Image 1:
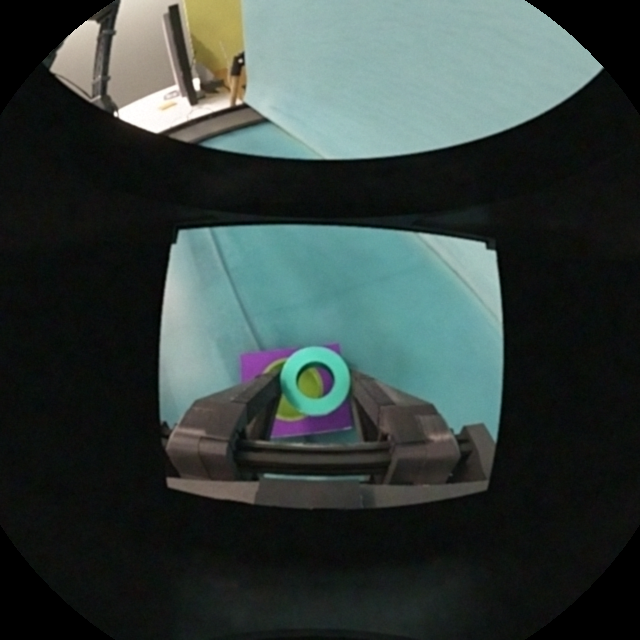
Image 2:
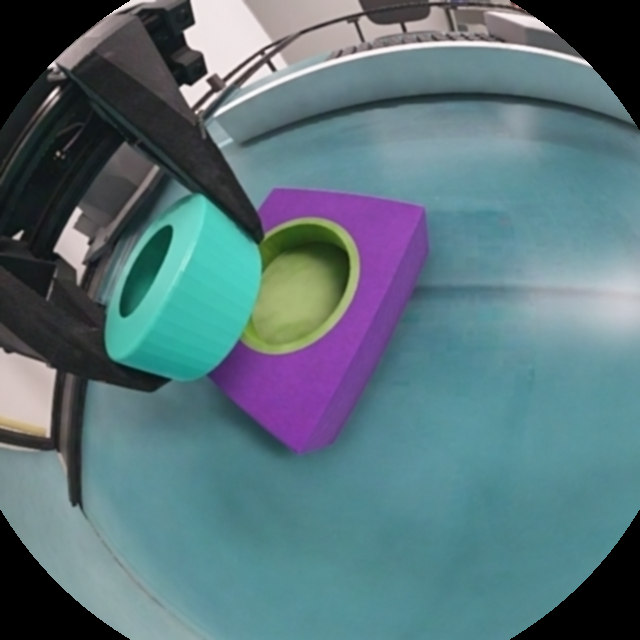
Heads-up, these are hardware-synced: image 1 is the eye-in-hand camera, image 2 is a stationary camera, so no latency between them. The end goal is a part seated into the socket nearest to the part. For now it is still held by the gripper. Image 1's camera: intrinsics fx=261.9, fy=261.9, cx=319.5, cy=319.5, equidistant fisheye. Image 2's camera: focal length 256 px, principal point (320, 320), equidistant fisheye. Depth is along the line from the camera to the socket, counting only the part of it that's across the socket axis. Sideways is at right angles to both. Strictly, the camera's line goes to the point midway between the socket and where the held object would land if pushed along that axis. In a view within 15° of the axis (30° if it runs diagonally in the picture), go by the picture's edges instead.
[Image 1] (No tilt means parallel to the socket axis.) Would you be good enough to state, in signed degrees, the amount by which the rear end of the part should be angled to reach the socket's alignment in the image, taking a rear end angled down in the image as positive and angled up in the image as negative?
-4°
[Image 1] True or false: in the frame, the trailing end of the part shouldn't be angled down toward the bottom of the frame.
True
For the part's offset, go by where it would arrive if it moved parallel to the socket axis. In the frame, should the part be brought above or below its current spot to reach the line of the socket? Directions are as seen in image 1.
Above
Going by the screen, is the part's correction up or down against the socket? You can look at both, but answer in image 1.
The correction is up on the screen.
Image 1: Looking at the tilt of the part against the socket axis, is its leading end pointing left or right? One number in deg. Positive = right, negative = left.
0
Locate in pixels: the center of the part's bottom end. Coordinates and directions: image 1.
(315, 384)
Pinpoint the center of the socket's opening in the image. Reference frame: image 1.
(290, 388)
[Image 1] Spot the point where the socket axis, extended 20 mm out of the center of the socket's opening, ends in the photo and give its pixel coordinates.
(287, 382)
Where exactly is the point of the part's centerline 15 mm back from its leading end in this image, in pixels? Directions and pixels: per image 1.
(315, 380)
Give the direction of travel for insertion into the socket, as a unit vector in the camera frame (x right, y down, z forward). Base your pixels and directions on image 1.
[-0.01, 0.45, 0.89]
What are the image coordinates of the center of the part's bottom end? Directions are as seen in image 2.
(200, 301)
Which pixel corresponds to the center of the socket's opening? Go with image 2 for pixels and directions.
(284, 278)
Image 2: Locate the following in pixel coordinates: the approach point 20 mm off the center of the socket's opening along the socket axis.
(247, 245)
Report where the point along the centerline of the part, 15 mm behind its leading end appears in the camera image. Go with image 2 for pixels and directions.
(155, 276)
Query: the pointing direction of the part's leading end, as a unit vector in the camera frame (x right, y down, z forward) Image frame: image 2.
[0.45, 0.35, 0.82]
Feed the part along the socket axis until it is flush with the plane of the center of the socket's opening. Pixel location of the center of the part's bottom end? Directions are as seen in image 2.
(248, 325)
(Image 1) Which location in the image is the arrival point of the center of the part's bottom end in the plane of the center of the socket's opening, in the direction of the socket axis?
(315, 390)
